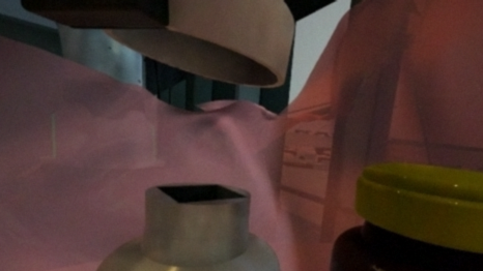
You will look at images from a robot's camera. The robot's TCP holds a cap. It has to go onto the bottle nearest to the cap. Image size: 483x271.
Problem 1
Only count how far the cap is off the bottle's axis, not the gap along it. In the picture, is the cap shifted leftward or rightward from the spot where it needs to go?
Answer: It's shifted leftward.
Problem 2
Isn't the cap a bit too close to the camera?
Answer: Yes
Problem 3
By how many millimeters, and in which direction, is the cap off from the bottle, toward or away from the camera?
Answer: 12.2 mm toward the camera
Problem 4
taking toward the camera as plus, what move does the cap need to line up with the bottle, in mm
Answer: -12.2 mm
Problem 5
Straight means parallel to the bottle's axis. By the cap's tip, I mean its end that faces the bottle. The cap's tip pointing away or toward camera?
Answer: away
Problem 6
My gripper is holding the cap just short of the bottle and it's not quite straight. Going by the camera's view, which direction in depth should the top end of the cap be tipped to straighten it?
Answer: Away from the camera
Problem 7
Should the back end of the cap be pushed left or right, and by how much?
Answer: Left, 4°
